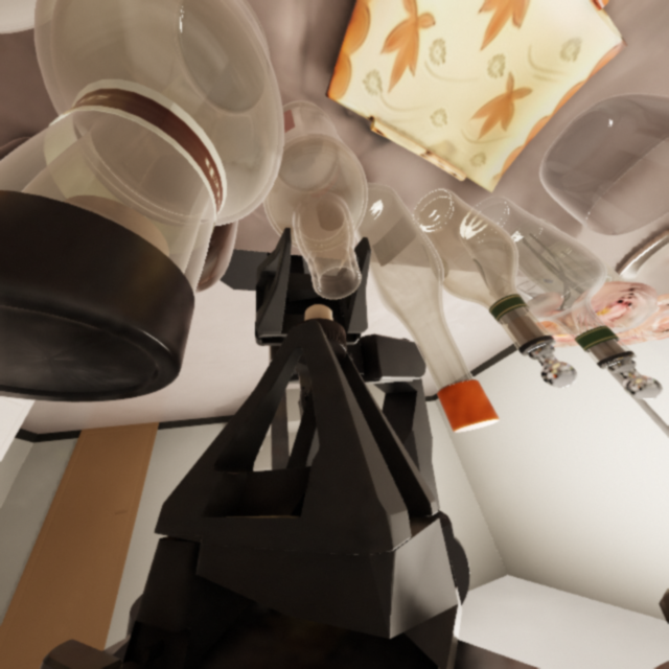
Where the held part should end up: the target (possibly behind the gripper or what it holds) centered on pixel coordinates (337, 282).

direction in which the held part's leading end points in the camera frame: [-0.04, -0.82, 0.58]
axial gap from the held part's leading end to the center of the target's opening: 0.0199 m
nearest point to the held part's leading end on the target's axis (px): (343, 307)
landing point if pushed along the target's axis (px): (314, 287)
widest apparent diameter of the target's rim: 38 px
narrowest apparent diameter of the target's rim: 27 px
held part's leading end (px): (318, 312)
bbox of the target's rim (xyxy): [319, 267, 356, 295]
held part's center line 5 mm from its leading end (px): (318, 319)
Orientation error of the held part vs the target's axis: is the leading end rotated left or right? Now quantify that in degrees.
right, 7 deg
